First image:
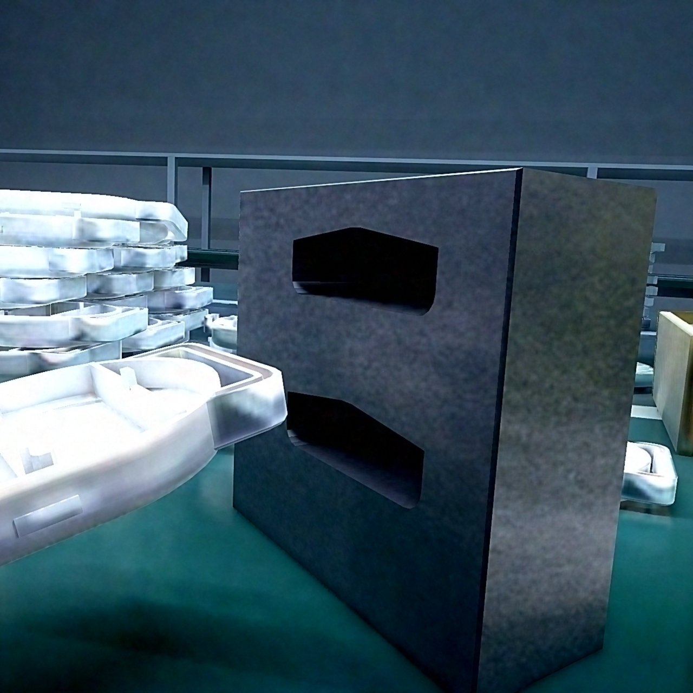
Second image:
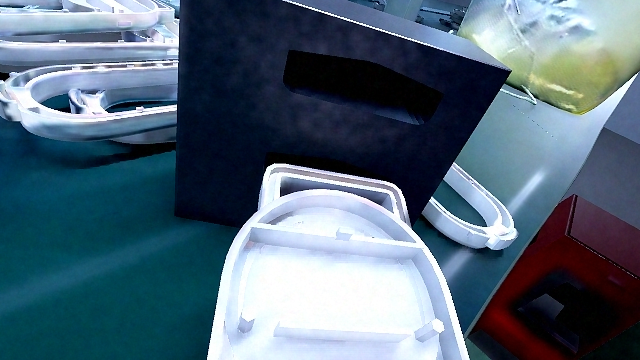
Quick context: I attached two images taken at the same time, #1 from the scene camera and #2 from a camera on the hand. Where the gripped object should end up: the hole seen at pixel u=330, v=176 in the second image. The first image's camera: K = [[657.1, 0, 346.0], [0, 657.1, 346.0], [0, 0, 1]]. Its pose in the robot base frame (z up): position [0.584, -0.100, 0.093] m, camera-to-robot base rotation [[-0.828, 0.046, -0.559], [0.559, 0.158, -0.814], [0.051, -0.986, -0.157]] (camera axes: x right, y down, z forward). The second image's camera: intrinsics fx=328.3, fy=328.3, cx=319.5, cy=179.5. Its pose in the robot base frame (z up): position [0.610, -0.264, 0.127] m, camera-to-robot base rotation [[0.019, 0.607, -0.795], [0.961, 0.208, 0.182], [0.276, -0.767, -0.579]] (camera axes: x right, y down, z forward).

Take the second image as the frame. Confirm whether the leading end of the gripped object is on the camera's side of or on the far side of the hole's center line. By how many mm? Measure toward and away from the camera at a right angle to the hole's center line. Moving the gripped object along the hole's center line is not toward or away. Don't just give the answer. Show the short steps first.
The second image: leading end at (331, 182), hole at (330, 176)
The first image: leading end at (238, 375), hole at (344, 437)
Let g be the gap along the axis, d the offset away from the second image's camera, and s the offset to the right in the second image
s ≈ 0.3 mm
In the second image it looks 2.0 mm out along the axis: 0.6 g + 0.8 d = 2.0
In the first image it looks 22.6 mm out along the axis: 0.84 g - 0.55 s = 22.6
Solving: g = 27.1 mm, d = -17.8 mm
=> camera's side, 17.8 mm

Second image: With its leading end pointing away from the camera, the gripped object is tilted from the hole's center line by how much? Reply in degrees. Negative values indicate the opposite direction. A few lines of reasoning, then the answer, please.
Leading end at (331, 182)
50 mm back along its center line: (342, 334)
If it were straight, that would be at (342, 315)
The difference has a component of 23.4 px away from the camera
At about 2.17 px/mm, that's 23.4 / 2.17 = 10.8 mm
Its back end leans asin(10.8 / 50) = 12° that way, so its leading end points towards the camera
=> -12
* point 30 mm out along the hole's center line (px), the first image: (235, 454)
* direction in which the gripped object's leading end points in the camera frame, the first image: [0.78, -0.26, 0.57]
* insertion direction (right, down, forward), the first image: [0.83, -0.05, 0.56]
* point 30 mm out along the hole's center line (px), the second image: (334, 224)
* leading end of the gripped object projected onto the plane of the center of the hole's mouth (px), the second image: (328, 142)
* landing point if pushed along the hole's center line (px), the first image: (334, 368)
